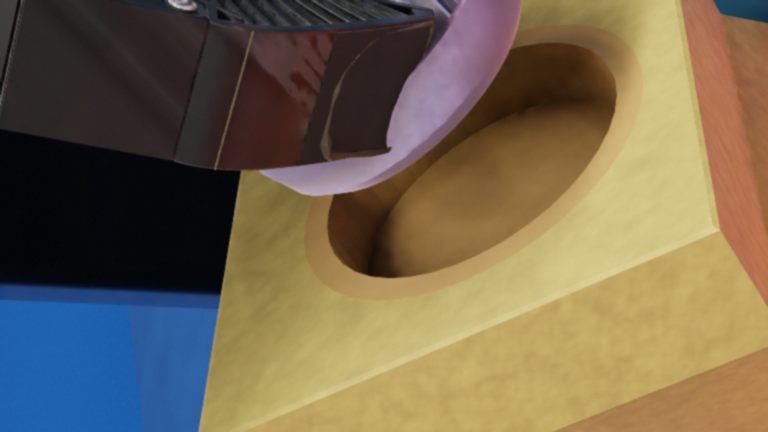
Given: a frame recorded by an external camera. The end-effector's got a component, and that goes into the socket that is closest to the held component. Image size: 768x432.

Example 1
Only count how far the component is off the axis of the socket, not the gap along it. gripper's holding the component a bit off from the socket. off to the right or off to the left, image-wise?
to the left
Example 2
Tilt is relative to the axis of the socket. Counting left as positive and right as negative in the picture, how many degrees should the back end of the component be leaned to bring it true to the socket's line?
-10°
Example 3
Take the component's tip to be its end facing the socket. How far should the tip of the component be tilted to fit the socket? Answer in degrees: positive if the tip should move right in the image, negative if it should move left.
-10°
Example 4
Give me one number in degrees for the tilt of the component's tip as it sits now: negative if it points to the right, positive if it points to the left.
-10°
